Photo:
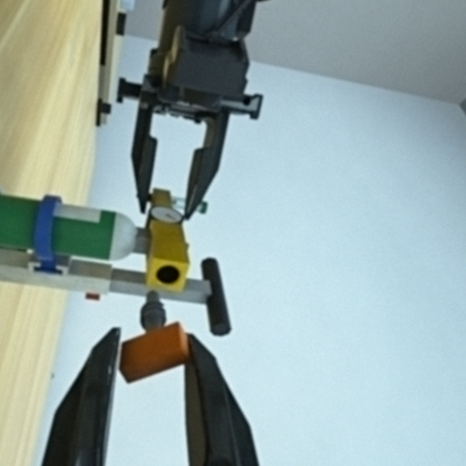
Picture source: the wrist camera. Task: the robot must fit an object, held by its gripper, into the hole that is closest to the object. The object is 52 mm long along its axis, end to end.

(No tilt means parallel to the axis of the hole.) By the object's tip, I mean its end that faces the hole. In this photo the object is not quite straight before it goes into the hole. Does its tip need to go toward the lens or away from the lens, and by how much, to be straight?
Toward the lens, 9°
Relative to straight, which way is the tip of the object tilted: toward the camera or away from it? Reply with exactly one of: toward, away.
away
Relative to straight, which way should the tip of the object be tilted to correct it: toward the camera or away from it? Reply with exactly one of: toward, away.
toward
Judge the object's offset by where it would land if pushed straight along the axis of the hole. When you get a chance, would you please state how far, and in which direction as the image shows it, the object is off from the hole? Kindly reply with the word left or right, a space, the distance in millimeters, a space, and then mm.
left 8.4 mm
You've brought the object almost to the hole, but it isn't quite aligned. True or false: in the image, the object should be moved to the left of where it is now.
False
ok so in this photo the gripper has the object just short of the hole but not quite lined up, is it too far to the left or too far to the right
too far to the left
